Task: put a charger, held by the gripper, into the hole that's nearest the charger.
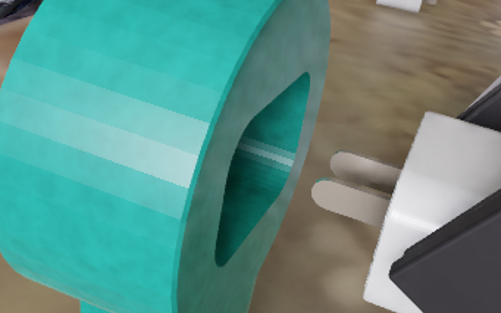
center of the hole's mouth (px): [267, 162]
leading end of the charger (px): [322, 173]
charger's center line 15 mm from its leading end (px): [393, 196]
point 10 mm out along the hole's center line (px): [311, 177]
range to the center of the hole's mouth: 13.3 cm
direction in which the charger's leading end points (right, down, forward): [-0.93, -0.30, 0.19]
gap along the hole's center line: 13 mm
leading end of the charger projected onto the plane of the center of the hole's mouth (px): [264, 153]
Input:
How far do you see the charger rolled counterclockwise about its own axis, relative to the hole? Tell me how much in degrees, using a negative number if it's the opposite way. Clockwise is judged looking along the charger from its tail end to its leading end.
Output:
2
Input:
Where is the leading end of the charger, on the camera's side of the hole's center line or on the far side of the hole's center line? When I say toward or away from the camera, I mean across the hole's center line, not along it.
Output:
camera's side
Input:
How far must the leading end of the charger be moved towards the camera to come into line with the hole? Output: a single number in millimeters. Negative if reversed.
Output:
-5
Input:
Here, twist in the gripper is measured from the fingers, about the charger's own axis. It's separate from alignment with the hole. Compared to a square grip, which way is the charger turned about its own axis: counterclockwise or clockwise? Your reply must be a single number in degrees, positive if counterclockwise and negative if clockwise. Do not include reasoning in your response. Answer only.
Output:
-1
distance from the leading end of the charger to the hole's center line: 5 mm
